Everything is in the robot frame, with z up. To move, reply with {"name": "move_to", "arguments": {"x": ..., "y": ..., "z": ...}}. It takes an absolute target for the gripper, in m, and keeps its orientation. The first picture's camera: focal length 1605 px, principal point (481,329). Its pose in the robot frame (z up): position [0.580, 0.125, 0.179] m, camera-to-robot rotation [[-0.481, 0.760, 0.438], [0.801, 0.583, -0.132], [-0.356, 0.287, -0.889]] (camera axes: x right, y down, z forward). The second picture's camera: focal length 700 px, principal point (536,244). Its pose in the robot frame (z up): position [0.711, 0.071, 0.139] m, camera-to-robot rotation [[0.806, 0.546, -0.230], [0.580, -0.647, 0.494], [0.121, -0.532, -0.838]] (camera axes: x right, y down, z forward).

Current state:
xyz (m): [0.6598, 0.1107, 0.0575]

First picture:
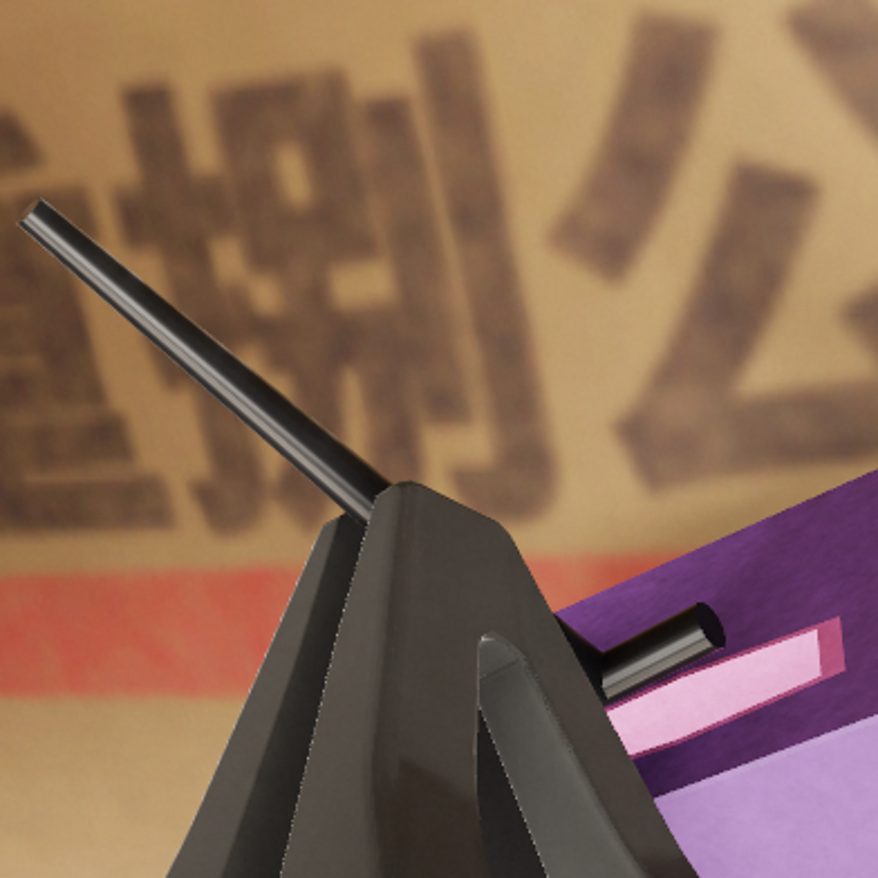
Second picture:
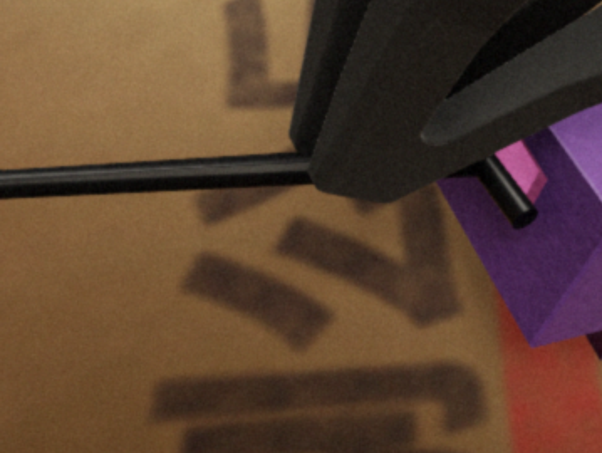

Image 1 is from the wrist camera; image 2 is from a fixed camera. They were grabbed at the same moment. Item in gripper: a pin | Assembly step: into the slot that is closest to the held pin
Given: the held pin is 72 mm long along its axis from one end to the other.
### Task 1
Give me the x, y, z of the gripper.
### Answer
[0.6598, 0.1107, 0.0575]
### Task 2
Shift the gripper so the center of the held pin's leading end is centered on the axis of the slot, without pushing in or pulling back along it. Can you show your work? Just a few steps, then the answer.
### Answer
Now at [0.6598, 0.1107, 0.0575]
Move by [-0.0056, 0.0035, 0.0012]
x: 0.6598 - 0.0056 = 0.6542
y: 0.1107 + 0.0035 = 0.1142
z: 0.0575 + 0.0012 = 0.0587
=> {"name": "move_to", "arguments": {"x": 0.6542, "y": 0.1142, "z": 0.0587}}
